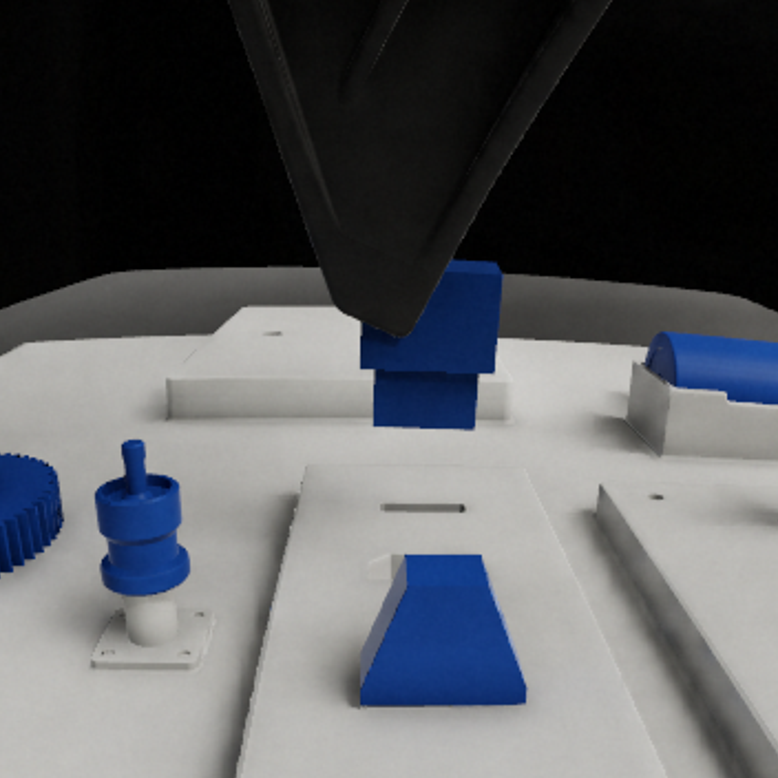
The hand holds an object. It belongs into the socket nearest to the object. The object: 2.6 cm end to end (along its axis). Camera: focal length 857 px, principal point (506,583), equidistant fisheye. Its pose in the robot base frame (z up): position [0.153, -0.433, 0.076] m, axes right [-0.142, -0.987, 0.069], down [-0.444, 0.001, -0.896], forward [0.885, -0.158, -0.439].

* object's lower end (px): (423,420)
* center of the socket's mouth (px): (424,565)
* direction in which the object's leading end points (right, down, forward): [-0.09, 0.86, 0.50]
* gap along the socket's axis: 23.1 mm
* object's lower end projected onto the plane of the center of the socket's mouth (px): (419,547)
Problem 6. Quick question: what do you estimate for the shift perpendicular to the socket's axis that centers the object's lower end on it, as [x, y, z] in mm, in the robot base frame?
[-7.6, -0.6, 0.0]
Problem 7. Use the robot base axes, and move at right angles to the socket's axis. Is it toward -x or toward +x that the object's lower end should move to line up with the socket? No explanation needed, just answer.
-x
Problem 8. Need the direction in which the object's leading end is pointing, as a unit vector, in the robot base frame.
[0.08, 0.01, -1.00]
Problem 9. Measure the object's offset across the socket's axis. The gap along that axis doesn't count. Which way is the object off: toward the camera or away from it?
Away from the camera, 7.6 mm.
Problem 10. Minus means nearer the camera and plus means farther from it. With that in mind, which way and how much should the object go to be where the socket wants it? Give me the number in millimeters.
-7.6 mm
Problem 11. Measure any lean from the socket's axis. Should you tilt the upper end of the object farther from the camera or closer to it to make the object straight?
farther
